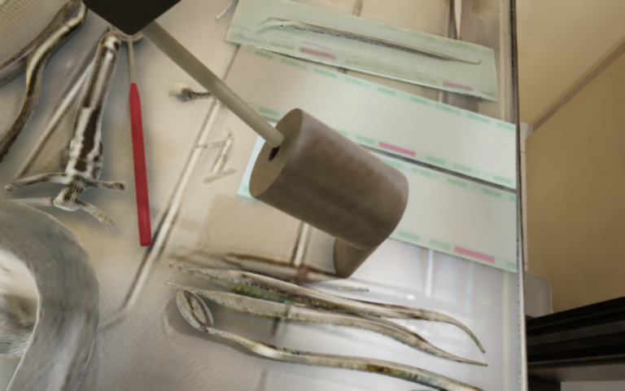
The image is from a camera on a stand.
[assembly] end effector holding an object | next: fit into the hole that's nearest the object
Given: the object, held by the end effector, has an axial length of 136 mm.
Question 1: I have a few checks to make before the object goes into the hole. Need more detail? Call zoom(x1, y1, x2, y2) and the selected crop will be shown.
zoom(200, 60, 330, 190)
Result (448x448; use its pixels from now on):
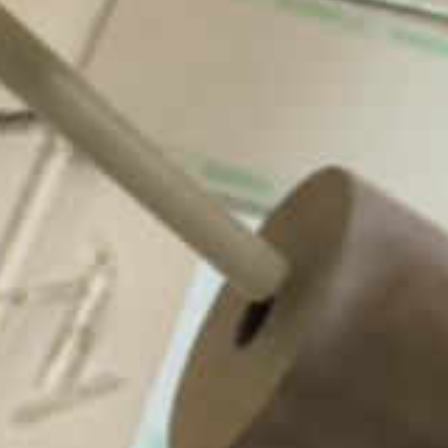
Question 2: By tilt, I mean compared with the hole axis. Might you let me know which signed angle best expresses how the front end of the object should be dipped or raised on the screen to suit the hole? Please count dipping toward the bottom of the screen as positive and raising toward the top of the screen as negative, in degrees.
-11°
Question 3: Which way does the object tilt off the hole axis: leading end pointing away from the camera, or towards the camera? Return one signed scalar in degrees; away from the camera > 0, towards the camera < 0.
1
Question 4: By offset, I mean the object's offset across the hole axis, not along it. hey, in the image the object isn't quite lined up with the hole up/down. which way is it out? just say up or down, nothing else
up
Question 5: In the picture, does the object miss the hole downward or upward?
It misses upward in the picture.
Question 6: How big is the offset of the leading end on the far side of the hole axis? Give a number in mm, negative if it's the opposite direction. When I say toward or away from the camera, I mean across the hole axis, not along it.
-7.2
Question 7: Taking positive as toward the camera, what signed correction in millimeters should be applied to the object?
-7.2 mm
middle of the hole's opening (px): (254, 316)
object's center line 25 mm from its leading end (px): (74, 109)
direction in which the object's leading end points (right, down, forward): [0.69, 0.58, 0.44]
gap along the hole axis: 2.1 mm
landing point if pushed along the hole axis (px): (290, 294)
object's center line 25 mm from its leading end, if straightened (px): (44, 153)
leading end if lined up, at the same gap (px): (237, 307)
